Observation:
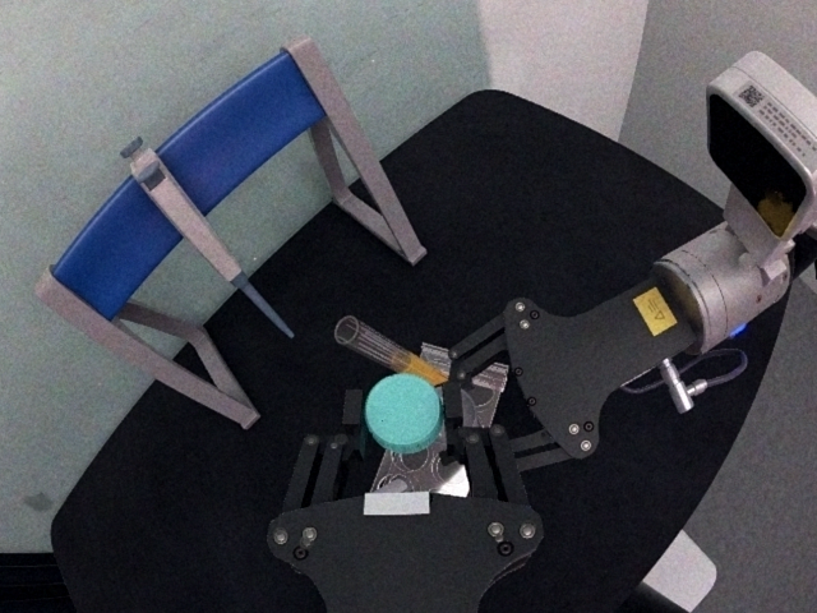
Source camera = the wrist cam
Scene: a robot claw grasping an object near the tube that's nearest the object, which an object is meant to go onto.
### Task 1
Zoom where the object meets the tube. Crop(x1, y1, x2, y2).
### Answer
crop(340, 320, 550, 530)
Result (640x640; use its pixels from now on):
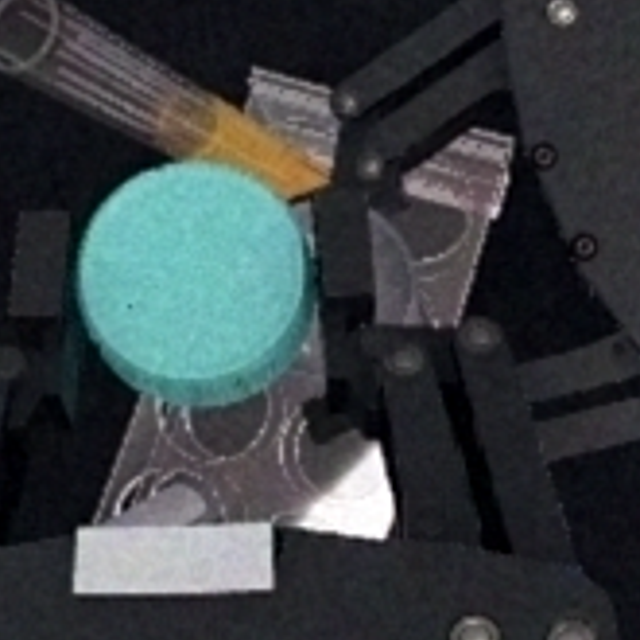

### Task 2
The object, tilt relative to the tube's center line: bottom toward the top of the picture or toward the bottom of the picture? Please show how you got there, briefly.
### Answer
Bottom at (200, 293)
10 mm back along its center line: (194, 276)
If it were straight, that would be at (186, 284)
The difference has a component of 7.8 px toward the top of the picture
At about 7.03 px/mm, that's 7.8 / 7.03 = 1.1 mm
Its tail end leans asin(1.1 / 10) = 6° that way, so its bottom points toward the bottom of the picture
So: down

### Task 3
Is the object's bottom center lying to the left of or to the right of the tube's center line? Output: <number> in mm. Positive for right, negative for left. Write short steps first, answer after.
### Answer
Bottom at (200, 293), tube at (325, 289)
Gap along the axis ≈ 6.0 mm
Pushed straight on, it lands at (208, 299)
Its miss has a component of 116.6 px left
Scale that way ≈ 6.53 px/mm
Offset = 116.6 / 6.53 = 17.9 mm
So: -17.9
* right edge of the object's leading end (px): (316, 293)
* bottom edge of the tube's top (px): (327, 382)
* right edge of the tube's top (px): (418, 284)
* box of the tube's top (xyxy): [233, 200, 416, 381]
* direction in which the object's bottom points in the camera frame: [0.08, 0.52, 0.85]
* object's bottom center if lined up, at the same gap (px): (321, 283)
